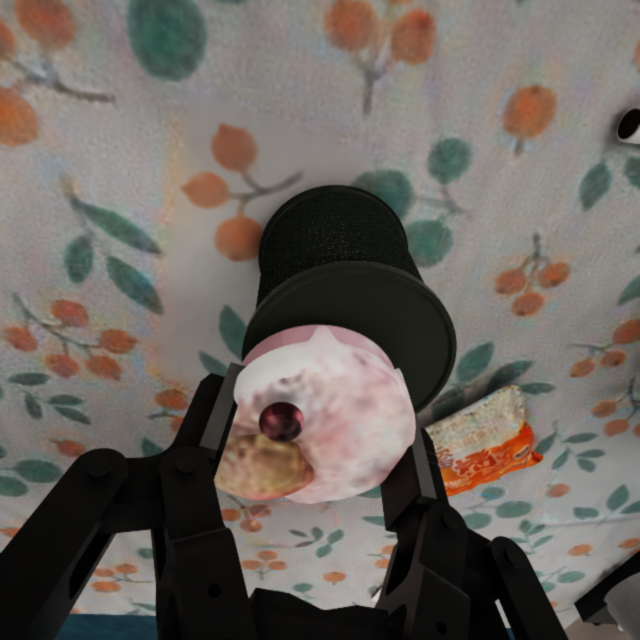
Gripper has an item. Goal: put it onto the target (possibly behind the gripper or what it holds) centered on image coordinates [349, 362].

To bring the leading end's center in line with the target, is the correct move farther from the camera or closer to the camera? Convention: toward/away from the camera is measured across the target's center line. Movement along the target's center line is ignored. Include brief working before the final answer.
Leading end at x=316, y=388, target at x=349, y=362
Gap along the axis ≈ 6.7 mm
Pushed straight on, it lands at x=315, y=376
Its miss has a component of 10.9 px farther from the camera
Scale that way ≈ 1.92 px/mm
Offset = 10.9 / 1.92 = 5.7 mm
Answer: Closer
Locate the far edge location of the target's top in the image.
x=353, y=431
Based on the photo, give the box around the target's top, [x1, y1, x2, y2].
[247, 271, 449, 431]
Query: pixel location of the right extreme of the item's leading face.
x=395, y=381
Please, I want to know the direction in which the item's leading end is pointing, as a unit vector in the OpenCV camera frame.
[-0.03, -0.54, 0.84]
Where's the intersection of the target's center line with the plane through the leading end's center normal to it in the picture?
x=351, y=373
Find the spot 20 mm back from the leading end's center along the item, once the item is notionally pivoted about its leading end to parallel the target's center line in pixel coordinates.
x=318, y=427
